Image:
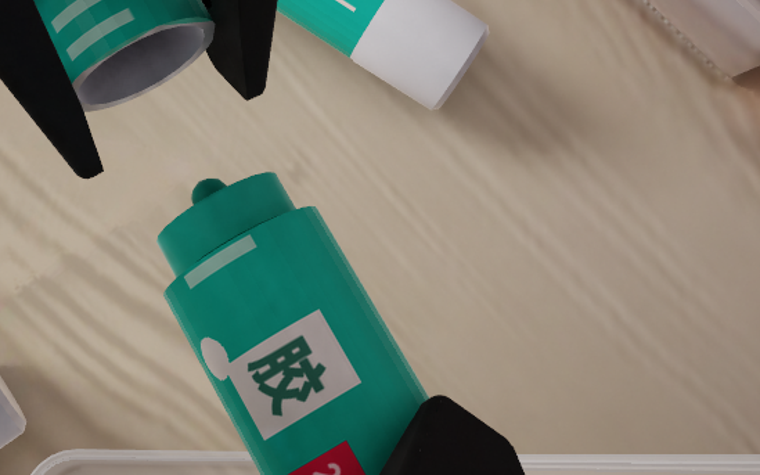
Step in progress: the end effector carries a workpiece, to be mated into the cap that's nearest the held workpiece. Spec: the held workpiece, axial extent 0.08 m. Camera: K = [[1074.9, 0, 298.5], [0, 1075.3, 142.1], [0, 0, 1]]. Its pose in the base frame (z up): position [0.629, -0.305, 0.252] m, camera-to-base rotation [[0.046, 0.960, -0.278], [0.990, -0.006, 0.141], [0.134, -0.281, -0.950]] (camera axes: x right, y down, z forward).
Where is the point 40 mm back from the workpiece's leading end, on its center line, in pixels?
(342, 427)
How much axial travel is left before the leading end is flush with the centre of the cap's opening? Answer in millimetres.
20 mm
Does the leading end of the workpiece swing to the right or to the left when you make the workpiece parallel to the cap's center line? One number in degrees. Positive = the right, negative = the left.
+0.4
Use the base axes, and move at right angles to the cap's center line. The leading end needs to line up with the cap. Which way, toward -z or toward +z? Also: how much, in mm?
0 mm
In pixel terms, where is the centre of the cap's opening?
(142, 66)
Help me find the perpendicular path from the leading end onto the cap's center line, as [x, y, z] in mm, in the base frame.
[-0.3, 0.6, -0.3]
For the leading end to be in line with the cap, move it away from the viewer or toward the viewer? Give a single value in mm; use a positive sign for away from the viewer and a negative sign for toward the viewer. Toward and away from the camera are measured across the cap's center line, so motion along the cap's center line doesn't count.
0
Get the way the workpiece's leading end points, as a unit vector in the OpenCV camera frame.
[-0.50, -0.83, 0.23]
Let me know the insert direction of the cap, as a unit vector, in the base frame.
[-0.89, -0.46, -0.02]
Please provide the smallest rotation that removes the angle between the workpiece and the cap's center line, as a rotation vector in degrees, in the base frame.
[-1, 2, 0]
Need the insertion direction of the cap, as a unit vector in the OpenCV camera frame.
[-0.50, -0.85, 0.20]
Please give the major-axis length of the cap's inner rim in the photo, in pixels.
142 px
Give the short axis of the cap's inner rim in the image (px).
46 px
